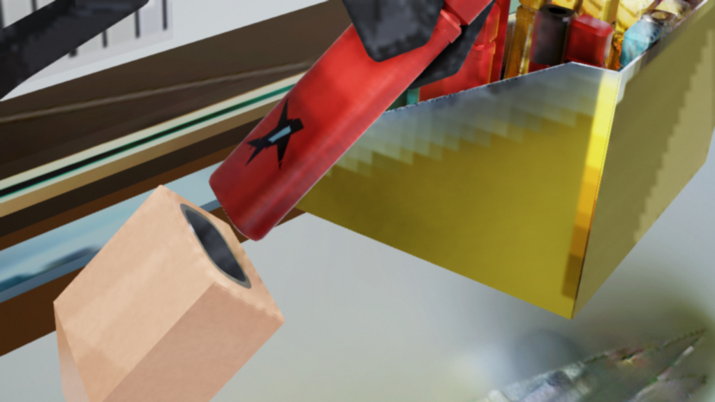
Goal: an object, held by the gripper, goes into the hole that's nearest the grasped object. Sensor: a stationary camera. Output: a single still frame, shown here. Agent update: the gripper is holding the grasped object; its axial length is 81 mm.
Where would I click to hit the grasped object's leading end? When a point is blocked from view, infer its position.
[231, 212]
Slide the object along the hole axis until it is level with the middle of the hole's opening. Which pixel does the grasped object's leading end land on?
[201, 243]
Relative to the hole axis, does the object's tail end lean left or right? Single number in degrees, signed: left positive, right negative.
-0.4
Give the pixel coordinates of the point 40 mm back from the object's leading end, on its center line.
[347, 88]
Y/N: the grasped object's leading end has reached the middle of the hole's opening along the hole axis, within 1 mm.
No
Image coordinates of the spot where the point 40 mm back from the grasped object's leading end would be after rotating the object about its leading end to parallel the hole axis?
[346, 87]
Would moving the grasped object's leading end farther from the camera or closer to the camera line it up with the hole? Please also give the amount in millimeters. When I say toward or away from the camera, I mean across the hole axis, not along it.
Farther, 7.0 mm
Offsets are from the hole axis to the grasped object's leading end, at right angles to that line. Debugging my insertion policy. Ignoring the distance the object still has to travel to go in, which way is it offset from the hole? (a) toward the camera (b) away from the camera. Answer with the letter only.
a
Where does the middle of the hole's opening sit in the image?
[215, 245]
